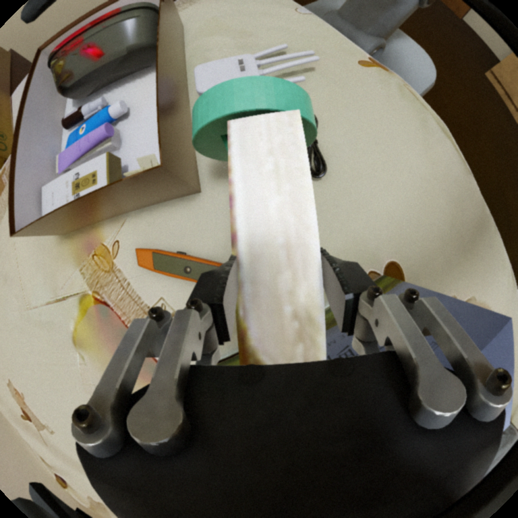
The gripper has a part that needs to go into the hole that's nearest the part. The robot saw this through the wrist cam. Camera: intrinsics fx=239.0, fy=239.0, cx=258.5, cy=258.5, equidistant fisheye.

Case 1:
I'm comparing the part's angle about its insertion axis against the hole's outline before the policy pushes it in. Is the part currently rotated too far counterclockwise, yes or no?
Yes.
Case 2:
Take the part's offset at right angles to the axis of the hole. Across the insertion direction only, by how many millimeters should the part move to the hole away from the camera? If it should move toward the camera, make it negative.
+33.3 mm
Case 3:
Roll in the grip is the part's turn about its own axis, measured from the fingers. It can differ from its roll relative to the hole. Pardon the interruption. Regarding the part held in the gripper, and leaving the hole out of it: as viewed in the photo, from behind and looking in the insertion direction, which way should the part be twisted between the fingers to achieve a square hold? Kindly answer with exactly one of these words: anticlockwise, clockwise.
clockwise
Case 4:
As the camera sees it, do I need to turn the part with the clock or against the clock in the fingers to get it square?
with
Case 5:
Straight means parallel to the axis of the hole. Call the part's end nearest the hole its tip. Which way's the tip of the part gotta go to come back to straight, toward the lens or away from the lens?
Toward
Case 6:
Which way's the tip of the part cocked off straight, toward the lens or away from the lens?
Away
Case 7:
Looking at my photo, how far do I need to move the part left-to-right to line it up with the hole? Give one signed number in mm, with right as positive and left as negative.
-9.9 mm
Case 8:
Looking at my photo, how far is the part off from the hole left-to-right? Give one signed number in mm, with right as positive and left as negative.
+9.9 mm
